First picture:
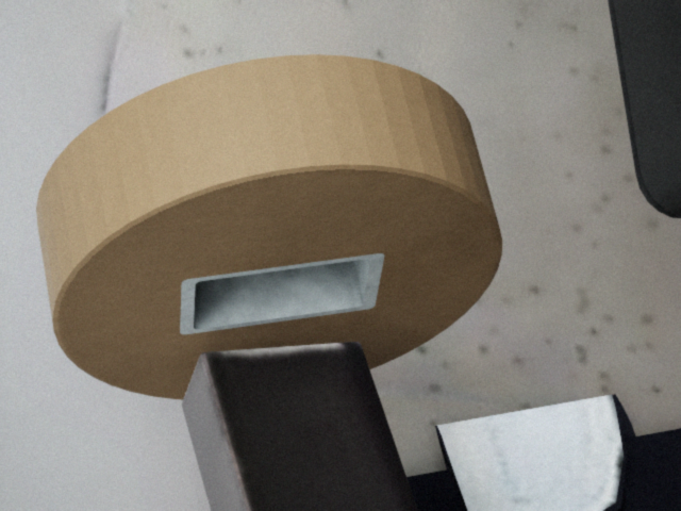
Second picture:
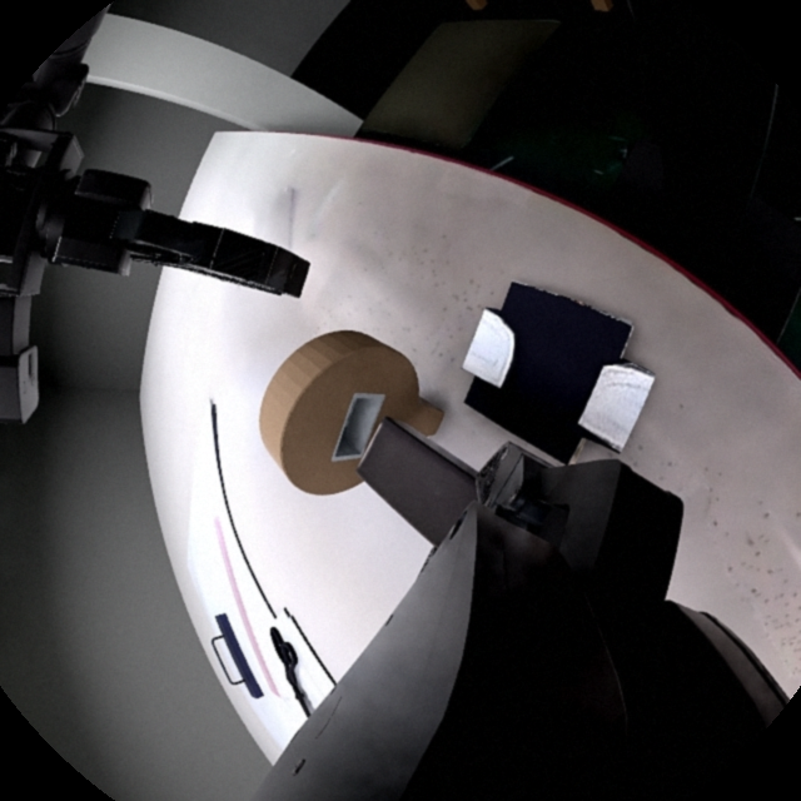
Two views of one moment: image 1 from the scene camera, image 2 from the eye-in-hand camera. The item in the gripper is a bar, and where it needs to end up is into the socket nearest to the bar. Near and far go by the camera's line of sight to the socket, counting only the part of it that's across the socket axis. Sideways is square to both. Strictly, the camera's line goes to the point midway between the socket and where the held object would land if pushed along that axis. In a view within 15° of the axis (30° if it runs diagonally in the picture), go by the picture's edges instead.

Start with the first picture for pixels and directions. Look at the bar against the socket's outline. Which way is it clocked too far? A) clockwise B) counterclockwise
A
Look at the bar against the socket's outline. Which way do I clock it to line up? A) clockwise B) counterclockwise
B
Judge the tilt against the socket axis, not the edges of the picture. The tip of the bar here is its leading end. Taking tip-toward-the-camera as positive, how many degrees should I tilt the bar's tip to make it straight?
5 degrees
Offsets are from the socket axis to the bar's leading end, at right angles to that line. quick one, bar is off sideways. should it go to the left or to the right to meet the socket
to the right
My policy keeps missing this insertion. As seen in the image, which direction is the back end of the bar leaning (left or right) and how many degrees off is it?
Right, 5 degrees
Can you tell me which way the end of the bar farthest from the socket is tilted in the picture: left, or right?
Right
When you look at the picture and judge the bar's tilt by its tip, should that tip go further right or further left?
The tip should go further right.
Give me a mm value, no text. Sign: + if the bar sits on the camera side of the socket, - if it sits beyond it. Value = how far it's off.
-7.8
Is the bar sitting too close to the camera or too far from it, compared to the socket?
Too far
